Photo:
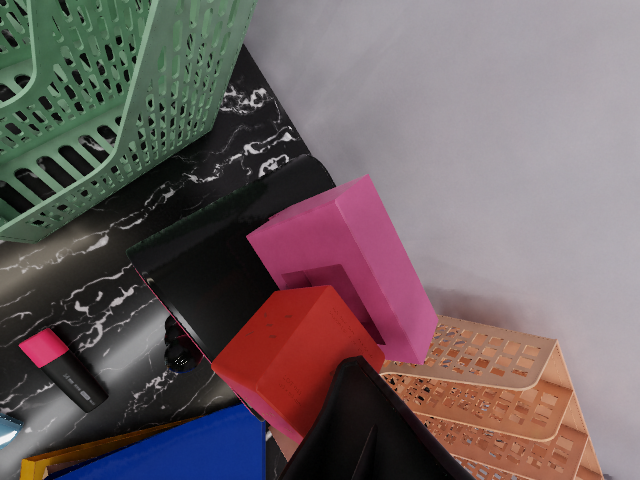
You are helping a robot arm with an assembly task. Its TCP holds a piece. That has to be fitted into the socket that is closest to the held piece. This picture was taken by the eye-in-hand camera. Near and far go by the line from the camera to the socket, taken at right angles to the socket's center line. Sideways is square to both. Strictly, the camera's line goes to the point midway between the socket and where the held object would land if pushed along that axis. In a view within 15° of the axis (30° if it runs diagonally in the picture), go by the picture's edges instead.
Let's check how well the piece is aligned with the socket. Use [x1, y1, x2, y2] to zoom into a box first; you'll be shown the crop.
[230, 230, 480, 480]
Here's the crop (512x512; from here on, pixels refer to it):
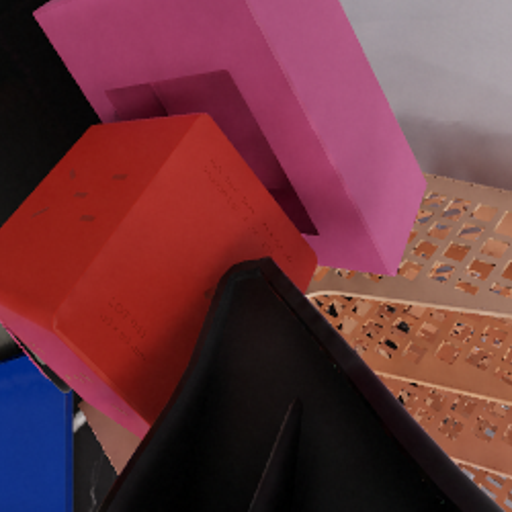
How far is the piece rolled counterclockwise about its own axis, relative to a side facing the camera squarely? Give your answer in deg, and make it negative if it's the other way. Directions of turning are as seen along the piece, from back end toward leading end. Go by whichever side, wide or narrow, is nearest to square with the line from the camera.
-33
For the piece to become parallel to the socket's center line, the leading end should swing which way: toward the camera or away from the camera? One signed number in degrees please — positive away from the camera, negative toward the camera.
6
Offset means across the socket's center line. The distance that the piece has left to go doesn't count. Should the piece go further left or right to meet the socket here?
left
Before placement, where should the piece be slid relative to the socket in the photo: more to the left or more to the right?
It should be slid more to the left.
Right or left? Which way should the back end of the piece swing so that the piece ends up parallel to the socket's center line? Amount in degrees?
left, 3°
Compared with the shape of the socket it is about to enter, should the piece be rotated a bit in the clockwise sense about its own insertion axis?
Yes
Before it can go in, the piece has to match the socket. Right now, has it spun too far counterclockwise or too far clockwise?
counterclockwise
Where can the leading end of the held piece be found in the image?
(199, 184)
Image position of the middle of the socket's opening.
(203, 157)
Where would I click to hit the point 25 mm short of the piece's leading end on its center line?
(154, 252)
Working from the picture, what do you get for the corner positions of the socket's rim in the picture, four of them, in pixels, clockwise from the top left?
(103, 90), (227, 68), (320, 236), (186, 222)
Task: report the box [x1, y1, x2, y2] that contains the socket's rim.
[103, 68, 320, 236]
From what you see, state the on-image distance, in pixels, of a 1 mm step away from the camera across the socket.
1.7
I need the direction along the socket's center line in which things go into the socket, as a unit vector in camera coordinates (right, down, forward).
[0.55, -0.50, 0.67]
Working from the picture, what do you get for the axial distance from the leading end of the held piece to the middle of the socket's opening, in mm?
8.7 mm
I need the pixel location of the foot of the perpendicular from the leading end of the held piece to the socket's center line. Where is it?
(189, 176)
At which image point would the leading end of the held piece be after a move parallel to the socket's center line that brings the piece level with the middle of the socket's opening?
(213, 165)
